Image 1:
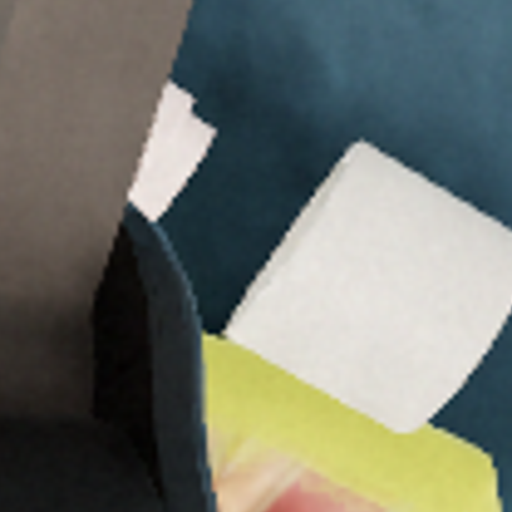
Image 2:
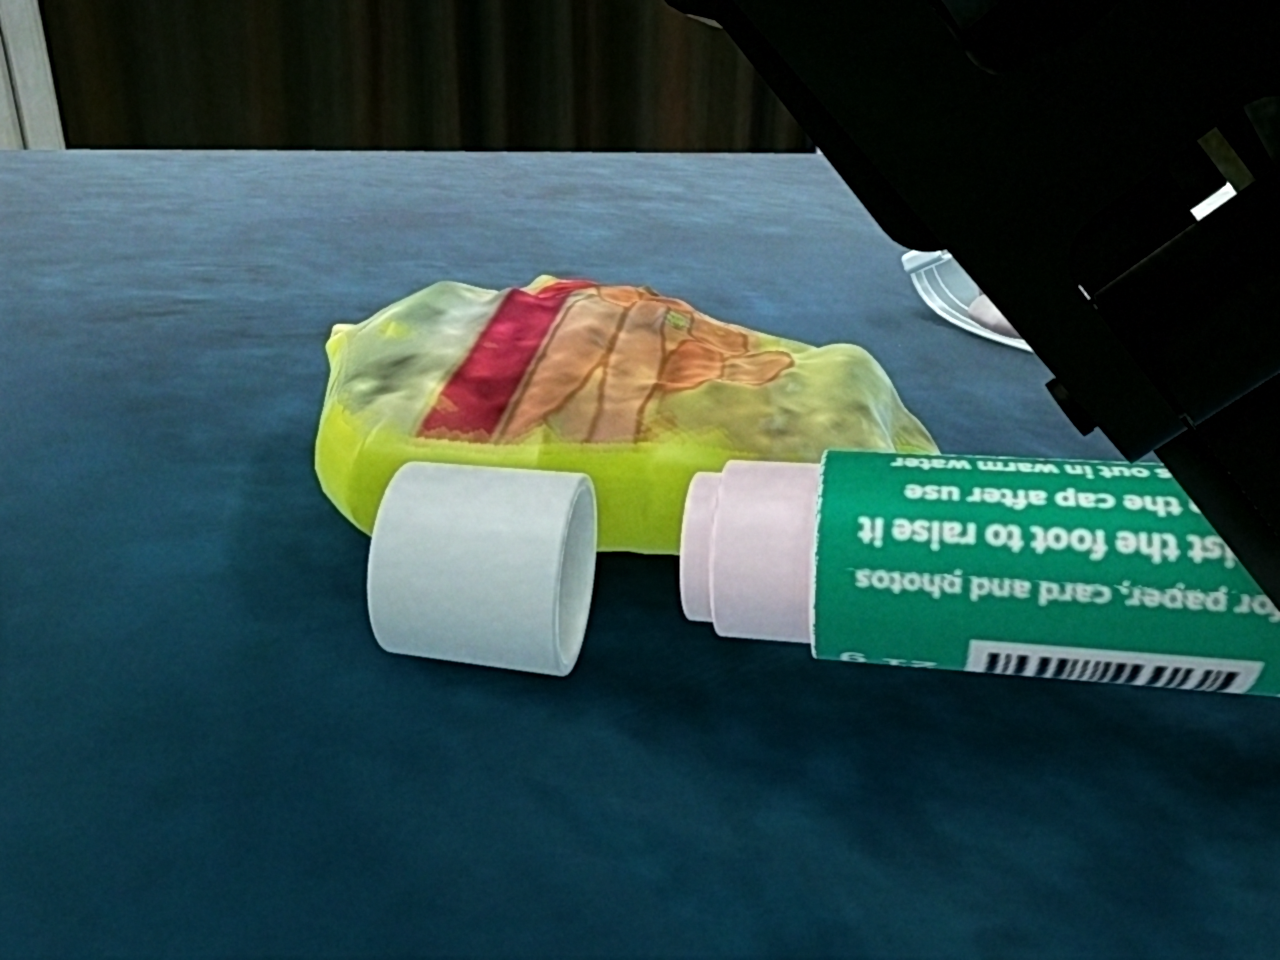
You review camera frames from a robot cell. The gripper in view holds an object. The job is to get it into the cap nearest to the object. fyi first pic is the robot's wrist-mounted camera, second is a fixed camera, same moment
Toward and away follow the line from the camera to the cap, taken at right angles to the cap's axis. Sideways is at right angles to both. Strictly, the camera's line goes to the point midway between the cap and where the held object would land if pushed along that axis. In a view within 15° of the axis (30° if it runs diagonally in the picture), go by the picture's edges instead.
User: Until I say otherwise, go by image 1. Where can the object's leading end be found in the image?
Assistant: (164, 199)
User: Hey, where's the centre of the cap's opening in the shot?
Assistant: (293, 237)
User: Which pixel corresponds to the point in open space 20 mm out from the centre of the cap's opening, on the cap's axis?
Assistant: (146, 146)
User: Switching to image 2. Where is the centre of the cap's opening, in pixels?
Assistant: (578, 574)
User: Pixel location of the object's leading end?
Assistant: (693, 545)
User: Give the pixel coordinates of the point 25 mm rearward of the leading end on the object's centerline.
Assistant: (892, 557)
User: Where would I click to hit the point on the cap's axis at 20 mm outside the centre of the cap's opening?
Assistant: (731, 590)
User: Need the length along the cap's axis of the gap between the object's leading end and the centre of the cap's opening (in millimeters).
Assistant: 15 mm
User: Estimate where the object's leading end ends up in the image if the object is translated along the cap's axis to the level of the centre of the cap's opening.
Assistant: (581, 534)
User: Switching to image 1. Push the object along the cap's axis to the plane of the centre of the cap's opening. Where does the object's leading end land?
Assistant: (273, 268)
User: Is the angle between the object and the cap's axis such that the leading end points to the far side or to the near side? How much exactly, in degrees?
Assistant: far side, 6°
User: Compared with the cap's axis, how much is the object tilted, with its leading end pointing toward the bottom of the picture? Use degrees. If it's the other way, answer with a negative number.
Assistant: +1
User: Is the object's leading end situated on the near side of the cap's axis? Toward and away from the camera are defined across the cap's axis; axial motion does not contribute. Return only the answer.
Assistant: yes
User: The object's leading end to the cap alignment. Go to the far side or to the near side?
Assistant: far side
